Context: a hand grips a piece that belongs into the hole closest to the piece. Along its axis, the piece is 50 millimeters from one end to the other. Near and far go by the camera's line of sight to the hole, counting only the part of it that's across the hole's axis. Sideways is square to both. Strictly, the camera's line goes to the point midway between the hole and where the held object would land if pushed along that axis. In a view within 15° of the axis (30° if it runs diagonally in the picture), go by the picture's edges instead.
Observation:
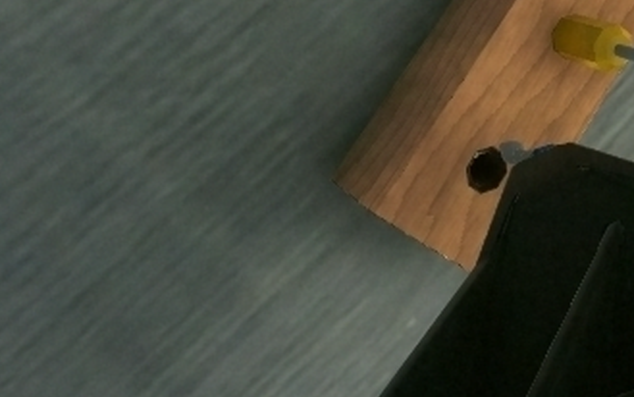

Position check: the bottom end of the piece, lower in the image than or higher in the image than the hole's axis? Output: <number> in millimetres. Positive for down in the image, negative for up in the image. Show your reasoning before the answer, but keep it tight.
Leading end at [502, 146], hole at [486, 170]
Gap along the axis ≈ 5.4 mm
Pushed straight in, it lands at [489, 139]
Its miss has a component of 27.9 px up in the image
Scale that way ≈ 5.17 px/mm
Offset = 27.9 / 5.17 = 5.4 mm
Final answer: -5.4

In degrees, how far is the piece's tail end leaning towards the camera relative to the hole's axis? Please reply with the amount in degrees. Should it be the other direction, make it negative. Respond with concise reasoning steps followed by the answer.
Leading end at [502, 146]
10 mm back along its center line: [526, 159]
If it were straight, that would be at [527, 158]
The difference has a component of 0.6 px closer to the camera
At about 4.37 px/mm, that's 0.6 / 4.37 = 0.1 mm
Its tail end leans asin(0.1 / 10) = 1° that way, so its leading end points farther from the camera
Final answer: 1
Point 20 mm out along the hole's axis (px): [537, 197]
